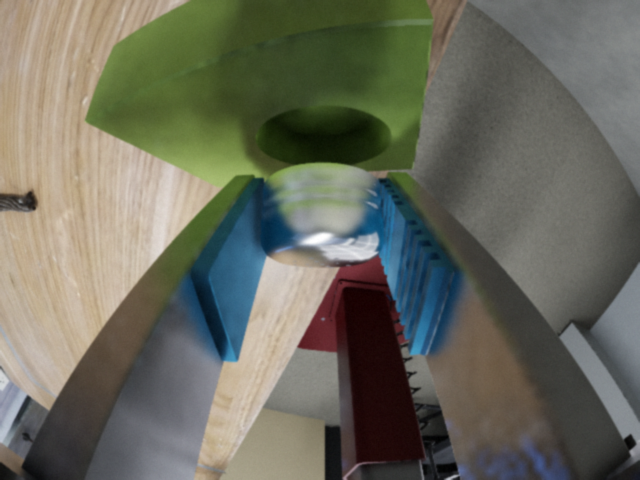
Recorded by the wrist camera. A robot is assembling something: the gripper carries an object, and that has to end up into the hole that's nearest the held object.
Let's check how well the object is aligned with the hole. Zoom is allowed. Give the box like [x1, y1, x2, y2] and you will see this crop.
[110, 50, 400, 340]
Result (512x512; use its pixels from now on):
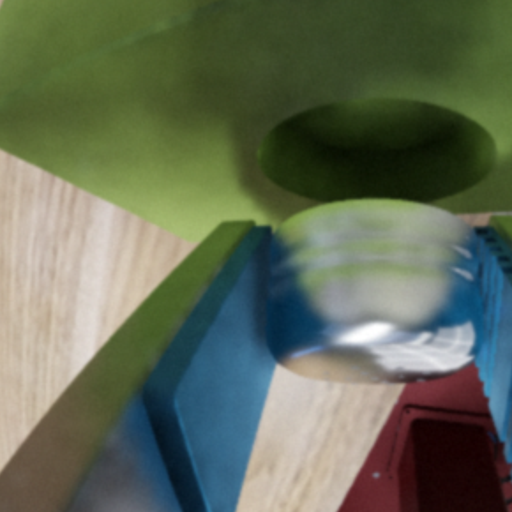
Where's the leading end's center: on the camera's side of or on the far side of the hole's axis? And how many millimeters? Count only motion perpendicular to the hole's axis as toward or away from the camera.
far side, 6 mm
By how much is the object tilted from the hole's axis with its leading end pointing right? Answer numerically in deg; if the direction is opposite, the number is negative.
0.4
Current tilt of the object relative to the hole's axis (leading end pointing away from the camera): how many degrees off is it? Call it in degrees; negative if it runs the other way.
7.0
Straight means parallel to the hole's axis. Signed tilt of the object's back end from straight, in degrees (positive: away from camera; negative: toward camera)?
-7.0°
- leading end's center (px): (374, 249)
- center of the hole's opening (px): (377, 163)
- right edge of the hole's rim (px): (495, 165)
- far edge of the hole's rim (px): (377, 206)
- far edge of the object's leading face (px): (375, 283)
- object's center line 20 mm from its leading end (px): (375, 371)
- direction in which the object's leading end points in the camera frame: [0.00, -0.97, 0.24]
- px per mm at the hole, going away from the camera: 2.7
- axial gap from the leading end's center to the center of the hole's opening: 13 mm
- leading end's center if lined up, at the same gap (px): (378, 238)
